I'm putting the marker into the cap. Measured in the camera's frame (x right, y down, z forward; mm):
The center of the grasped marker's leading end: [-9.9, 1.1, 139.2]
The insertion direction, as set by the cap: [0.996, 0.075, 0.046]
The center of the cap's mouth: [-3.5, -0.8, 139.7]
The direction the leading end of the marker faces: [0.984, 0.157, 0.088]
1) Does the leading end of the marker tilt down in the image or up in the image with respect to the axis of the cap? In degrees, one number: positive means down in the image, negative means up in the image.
5
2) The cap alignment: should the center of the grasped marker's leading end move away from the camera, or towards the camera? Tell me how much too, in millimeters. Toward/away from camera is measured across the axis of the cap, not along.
Away, 0.2 mm
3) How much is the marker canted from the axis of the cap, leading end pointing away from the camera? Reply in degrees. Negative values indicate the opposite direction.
2
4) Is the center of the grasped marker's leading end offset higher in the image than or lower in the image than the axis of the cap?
Lower
